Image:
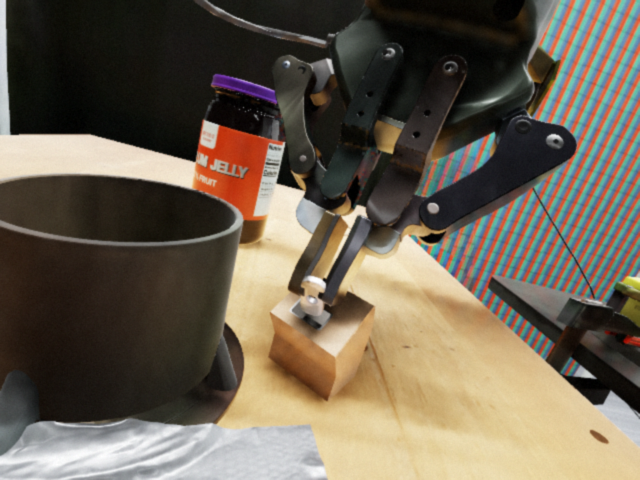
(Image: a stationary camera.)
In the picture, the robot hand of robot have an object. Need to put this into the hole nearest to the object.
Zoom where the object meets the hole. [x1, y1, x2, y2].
[260, 260, 360, 360]
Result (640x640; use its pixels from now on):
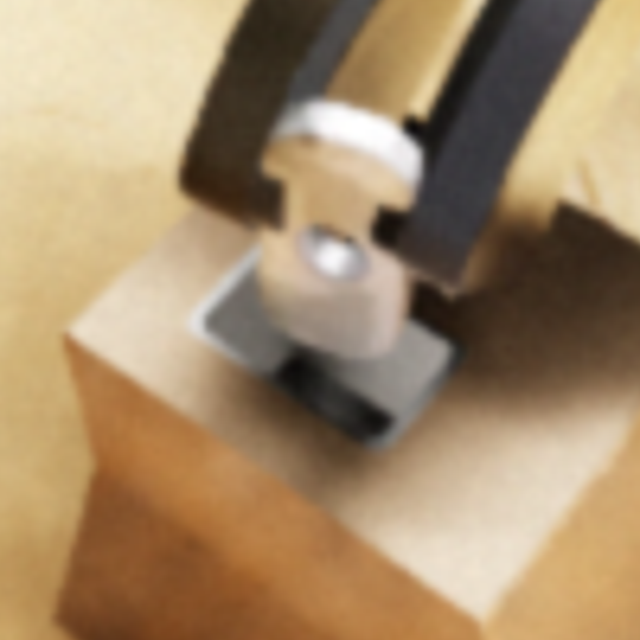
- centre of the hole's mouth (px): (325, 336)
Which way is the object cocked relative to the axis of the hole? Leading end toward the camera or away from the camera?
away
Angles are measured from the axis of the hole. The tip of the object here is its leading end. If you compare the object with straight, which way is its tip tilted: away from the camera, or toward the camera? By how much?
Away from the camera, 3 degrees
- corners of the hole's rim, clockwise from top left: (279, 237), (457, 349), (375, 445), (195, 324)
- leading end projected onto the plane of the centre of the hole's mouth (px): (331, 338)
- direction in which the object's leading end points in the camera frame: [-0.06, 0.69, 0.72]
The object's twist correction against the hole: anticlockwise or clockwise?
The twist correction is clockwise.
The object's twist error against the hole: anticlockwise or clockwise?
The twist error is anticlockwise.
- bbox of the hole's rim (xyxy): [195, 237, 457, 445]
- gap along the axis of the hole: 0.001 m
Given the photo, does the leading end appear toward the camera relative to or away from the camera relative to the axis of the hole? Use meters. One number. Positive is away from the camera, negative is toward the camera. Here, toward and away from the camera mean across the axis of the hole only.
0.000
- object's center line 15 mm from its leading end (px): (341, 209)
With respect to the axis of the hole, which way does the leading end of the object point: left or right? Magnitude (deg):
left, 6°
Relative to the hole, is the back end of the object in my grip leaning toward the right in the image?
Yes
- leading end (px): (331, 334)
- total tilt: 7°
